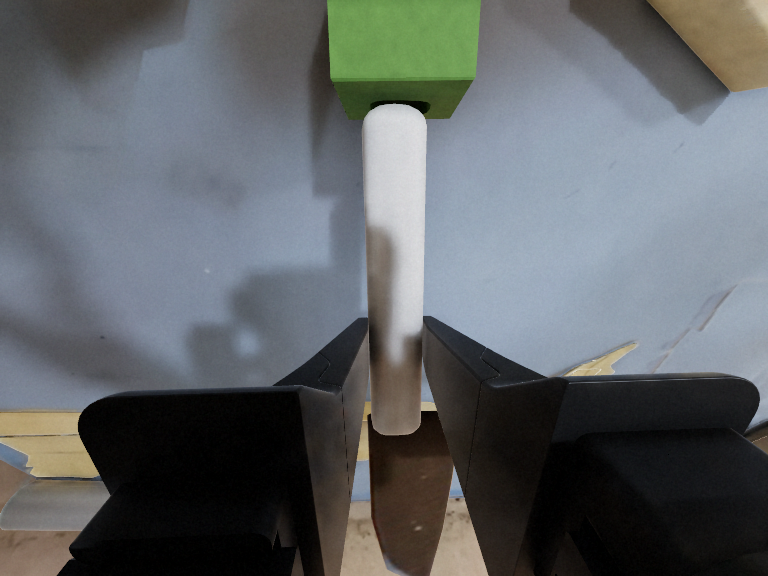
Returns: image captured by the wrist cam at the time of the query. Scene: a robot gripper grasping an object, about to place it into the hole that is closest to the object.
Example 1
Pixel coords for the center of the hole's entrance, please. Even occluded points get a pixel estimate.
[399, 108]
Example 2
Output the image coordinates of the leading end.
[393, 105]
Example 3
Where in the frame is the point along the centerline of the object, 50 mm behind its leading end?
[394, 267]
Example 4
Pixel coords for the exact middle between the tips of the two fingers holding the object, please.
[391, 329]
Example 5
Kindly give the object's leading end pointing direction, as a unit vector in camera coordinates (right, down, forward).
[-0.01, -0.97, -0.26]
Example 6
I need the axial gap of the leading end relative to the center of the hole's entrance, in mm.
2.7 mm
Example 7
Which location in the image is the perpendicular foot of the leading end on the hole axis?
[399, 117]
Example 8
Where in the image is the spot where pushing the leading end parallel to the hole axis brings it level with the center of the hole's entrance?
[393, 95]
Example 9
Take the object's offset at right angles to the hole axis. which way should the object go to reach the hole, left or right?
right
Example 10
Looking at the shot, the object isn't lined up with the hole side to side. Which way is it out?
Left
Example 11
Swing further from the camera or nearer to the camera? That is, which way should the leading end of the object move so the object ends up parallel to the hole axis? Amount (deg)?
Further, 1°
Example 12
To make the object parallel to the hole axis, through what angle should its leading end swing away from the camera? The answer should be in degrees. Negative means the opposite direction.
+1
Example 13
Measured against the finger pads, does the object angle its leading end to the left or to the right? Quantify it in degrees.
0°
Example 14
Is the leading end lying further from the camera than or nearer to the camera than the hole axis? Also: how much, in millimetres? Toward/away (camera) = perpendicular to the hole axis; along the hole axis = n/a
Nearer, 11.0 mm
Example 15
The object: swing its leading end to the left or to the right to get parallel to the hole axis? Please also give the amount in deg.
Right, 1°
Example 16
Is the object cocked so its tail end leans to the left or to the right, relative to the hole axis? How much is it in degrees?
Right, 1°
